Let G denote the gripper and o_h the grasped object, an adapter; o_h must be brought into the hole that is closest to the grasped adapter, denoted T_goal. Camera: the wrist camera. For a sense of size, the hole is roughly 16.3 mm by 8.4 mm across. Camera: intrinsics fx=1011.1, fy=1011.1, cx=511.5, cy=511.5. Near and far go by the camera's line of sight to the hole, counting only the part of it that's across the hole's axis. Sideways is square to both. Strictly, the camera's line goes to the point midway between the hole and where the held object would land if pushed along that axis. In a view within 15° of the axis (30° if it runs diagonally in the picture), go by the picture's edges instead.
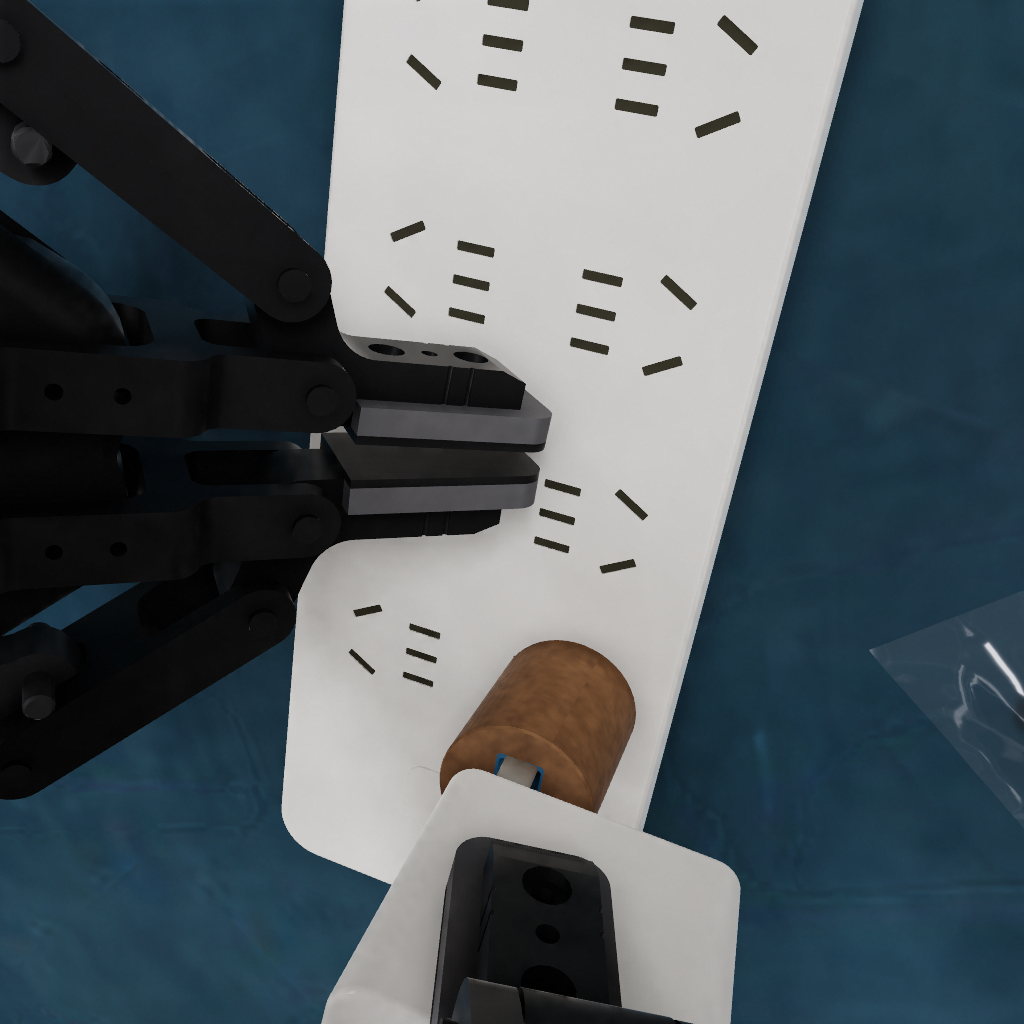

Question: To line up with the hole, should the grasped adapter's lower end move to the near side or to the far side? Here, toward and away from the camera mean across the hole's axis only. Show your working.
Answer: Leading end at (513, 790), hole at (513, 798)
Gap along the axis ≈ 3.2 mm
Pushed straight in, it lands at (518, 780)
Its miss has a component of 18.1 px to the near side
Scale that way ≈ 4.14 px/mm
Offset = 18.1 / 4.14 = 4.4 mm
Answer: Far side
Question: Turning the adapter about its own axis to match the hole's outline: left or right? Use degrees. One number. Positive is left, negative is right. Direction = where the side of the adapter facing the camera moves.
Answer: 4
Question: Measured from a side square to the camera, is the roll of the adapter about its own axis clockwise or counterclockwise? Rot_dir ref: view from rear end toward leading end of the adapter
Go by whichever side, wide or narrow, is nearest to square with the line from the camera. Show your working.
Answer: Across its leading end, its midline runs from (497, 784) to (529, 796)
Square to the camera, that would run from (497, 783) to (528, 798)
So it's rolled about 6° counterclockwise
Answer: Counterclockwise
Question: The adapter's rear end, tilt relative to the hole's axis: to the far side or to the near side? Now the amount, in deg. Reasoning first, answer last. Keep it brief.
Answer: If it were straight, the adapter would be seen about 41° from end-on
It's seen about 37° from end-on
Its rear end leans 41 - 37 = 4° to the near side, so its leading end points to the far side
Answer: 4 deg to the near side
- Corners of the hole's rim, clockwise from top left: (499, 757), (541, 772), (527, 839), (486, 824)
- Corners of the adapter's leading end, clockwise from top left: (506, 753), (539, 766), (519, 826), (488, 814)
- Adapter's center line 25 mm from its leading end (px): (474, 877)
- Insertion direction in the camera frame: [0.33, -0.34, 0.88]
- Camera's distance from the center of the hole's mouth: 19.9 cm
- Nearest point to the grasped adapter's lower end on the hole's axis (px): (507, 808)
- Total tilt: 5 deg
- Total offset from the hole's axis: 4.4 mm
